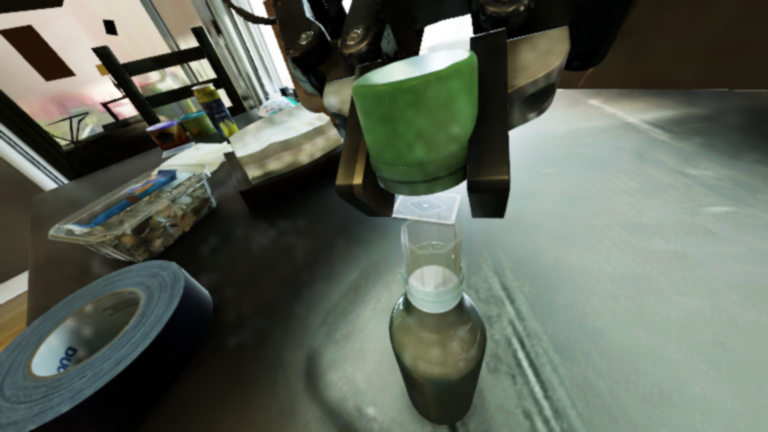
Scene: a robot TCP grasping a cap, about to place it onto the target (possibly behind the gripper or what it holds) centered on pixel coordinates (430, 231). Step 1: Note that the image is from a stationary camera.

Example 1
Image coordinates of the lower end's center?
[424, 167]
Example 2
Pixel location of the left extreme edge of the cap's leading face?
[377, 175]
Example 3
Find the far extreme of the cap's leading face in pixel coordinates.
[423, 146]
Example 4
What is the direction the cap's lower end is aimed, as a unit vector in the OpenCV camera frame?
[0.23, 0.76, 0.61]
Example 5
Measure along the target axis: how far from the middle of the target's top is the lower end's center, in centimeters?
2.61 cm
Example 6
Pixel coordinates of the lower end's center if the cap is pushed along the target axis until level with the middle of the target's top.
[429, 239]
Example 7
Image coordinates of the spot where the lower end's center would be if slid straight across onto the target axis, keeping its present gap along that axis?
[426, 160]
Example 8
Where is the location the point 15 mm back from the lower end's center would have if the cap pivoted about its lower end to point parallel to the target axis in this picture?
[420, 106]
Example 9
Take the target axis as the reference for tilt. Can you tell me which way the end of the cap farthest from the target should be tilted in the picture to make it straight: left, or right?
Right
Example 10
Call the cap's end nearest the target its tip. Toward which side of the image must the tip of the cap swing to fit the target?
Left
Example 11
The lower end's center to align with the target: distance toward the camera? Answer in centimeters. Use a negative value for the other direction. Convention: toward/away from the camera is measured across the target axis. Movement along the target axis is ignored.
-0.36
